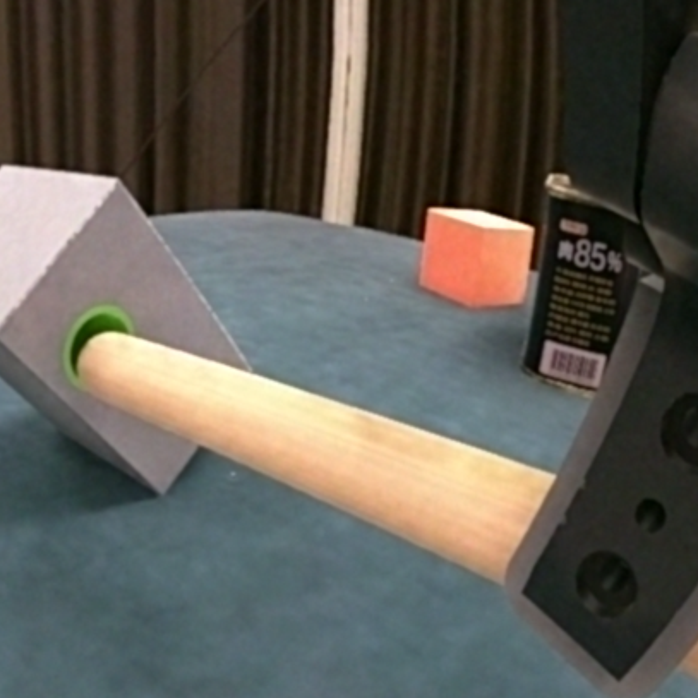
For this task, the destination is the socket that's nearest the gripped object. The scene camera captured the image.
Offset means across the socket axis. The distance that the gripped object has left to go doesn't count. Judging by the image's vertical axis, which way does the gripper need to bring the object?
Up
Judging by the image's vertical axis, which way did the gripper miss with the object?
Down
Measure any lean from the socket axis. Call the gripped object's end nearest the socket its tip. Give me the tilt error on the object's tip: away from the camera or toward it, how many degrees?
Away from the camera, 10°
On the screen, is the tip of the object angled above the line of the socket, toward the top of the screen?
No
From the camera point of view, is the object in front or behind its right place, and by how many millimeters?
In front, 4.3 mm
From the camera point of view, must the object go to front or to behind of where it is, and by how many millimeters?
To behind, 4.3 mm
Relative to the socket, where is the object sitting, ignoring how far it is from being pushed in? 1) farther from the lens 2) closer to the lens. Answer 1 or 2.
2
